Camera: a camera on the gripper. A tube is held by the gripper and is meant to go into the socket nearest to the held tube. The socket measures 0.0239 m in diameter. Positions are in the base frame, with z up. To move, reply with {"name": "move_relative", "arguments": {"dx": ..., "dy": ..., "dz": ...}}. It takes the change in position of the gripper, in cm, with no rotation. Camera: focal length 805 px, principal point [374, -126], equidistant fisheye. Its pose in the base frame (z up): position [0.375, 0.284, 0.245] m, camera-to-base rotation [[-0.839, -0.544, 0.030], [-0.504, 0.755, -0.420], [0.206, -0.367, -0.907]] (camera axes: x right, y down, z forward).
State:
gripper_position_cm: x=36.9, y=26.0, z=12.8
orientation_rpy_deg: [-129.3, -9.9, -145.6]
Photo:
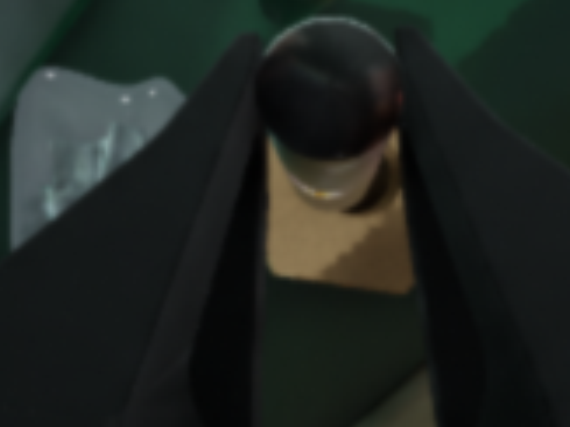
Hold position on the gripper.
{"name": "move_relative", "arguments": {"dx": 0.0, "dy": 0.0, "dz": 0.0}}
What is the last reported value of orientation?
[-129.3, -9.9, -145.6]
